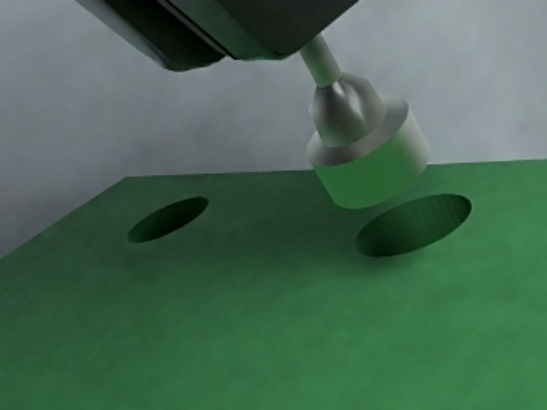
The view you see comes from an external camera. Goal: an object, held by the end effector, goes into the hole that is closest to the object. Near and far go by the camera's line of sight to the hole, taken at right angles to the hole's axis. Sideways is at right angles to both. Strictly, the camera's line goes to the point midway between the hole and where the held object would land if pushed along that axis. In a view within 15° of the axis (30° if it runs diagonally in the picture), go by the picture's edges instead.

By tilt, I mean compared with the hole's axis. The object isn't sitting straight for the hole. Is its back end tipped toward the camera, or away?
Toward

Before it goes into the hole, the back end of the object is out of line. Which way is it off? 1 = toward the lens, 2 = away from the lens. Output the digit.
1

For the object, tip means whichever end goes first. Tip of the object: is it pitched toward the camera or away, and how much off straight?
Away, 11°

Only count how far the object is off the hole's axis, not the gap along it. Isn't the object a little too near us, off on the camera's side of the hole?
Yes

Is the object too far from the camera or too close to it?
Too close to the camera, by 9.5 mm.

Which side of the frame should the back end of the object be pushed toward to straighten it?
Right
